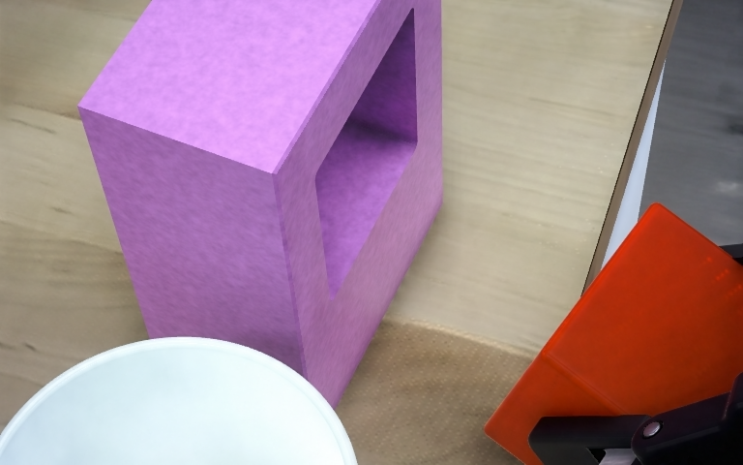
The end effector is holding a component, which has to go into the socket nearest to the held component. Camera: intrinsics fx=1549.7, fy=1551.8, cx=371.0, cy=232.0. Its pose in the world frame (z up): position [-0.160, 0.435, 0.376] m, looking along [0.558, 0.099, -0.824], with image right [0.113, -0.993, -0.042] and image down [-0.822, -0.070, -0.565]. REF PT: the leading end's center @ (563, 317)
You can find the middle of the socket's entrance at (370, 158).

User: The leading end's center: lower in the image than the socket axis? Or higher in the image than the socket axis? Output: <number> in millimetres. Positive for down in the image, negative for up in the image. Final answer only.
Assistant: 21.1
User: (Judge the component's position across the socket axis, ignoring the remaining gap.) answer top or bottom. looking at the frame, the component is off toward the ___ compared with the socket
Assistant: bottom
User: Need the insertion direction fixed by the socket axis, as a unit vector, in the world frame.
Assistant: [0.31, 0.95, 0.00]
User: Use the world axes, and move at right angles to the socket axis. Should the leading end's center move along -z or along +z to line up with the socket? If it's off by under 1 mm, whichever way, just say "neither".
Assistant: +z
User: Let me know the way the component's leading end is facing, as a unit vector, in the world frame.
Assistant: [0.47, 0.84, 0.25]
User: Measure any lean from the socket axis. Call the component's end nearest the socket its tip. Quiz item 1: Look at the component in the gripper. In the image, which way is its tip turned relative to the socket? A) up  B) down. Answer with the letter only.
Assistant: A
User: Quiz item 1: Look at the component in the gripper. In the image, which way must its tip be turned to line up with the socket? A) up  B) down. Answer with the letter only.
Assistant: B
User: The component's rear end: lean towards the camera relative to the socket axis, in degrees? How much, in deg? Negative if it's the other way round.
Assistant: -6.7
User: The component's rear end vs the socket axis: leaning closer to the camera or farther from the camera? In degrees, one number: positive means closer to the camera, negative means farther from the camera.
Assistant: -6.7
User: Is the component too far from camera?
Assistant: Yes
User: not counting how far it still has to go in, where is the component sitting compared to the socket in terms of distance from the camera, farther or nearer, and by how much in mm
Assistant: farther, 13.6 mm
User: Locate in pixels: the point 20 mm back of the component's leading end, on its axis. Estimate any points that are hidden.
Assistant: (631, 367)
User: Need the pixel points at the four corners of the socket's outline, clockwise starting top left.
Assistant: (413, 4), (417, 145), (330, 305), (314, 174)
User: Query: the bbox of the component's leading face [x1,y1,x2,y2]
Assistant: [479, 196, 653, 432]
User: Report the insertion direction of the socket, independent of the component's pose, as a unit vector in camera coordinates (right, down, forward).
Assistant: [-0.91, -0.32, 0.27]
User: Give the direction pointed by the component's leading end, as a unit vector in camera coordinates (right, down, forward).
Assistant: [-0.80, -0.59, 0.14]
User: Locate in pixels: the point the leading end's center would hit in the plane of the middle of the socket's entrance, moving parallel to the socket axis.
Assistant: (357, 244)
